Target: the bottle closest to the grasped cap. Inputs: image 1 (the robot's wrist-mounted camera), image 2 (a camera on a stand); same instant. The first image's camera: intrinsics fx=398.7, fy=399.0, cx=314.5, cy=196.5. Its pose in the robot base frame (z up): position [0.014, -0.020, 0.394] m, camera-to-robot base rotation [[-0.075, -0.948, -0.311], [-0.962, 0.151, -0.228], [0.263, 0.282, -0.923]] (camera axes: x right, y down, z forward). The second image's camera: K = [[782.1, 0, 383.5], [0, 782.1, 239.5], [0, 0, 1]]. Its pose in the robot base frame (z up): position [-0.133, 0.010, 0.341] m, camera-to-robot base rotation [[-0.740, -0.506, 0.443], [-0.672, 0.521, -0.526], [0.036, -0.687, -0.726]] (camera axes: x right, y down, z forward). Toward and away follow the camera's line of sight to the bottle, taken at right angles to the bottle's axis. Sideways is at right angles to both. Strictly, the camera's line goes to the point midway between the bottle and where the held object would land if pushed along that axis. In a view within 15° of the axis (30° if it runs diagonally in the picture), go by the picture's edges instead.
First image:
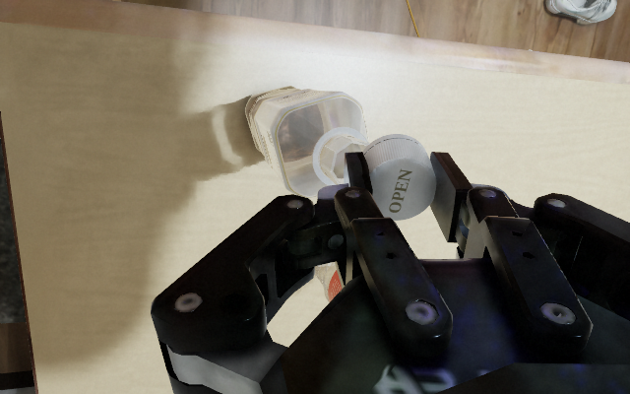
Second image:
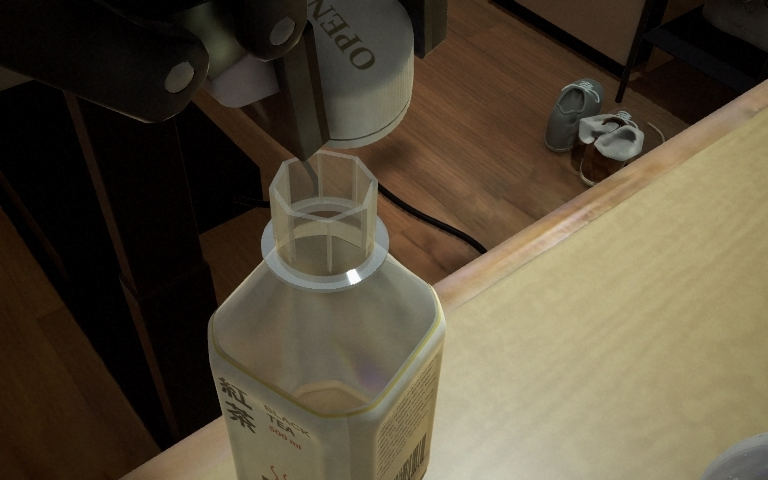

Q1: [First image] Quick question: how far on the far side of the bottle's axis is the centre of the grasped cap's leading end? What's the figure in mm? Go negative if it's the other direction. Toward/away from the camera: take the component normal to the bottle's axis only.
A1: +7
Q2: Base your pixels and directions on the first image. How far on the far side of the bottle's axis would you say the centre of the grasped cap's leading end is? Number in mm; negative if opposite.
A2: +7
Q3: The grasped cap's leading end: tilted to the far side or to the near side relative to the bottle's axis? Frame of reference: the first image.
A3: far side
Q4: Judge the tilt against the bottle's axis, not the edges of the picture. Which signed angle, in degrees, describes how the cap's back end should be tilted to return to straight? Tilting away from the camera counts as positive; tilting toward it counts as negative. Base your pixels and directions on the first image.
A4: +6.9°
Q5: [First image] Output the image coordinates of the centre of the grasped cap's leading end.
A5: [392, 166]
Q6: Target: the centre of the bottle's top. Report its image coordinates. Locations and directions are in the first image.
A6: [355, 165]
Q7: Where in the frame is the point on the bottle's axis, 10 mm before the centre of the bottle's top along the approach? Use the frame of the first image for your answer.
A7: [363, 170]
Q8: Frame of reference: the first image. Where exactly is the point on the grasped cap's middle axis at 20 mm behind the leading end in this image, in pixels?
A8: [399, 189]
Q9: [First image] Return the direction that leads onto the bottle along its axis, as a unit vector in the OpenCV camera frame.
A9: [-0.26, -0.28, 0.92]
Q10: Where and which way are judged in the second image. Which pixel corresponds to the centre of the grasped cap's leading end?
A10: [343, 88]
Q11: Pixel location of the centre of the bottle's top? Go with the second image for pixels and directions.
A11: [324, 184]
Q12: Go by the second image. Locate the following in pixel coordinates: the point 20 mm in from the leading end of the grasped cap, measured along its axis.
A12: [340, 35]
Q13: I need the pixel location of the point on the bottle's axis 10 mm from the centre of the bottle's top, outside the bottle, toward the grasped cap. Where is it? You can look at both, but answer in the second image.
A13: [323, 151]
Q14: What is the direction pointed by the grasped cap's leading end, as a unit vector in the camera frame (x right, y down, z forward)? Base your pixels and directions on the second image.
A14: [-0.02, 0.36, 0.93]
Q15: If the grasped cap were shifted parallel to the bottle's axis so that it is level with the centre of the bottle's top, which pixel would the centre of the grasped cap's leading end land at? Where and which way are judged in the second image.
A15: [343, 159]
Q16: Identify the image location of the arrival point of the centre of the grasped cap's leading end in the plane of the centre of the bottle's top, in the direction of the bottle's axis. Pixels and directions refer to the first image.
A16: [373, 157]
